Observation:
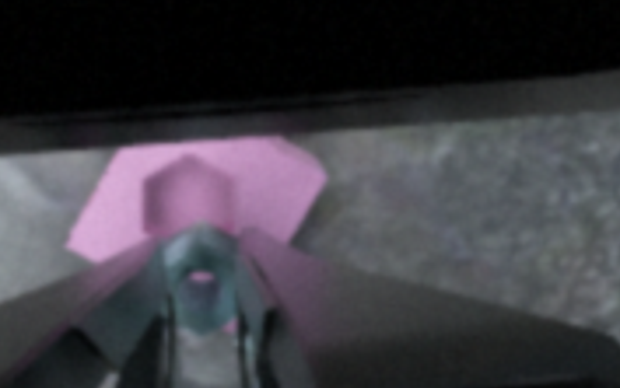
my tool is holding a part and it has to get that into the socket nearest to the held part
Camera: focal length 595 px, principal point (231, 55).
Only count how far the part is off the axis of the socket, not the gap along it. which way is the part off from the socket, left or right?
right

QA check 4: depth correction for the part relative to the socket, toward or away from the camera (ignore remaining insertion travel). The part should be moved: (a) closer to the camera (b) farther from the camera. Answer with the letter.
a

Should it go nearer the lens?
Yes

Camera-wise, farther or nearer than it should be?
Farther
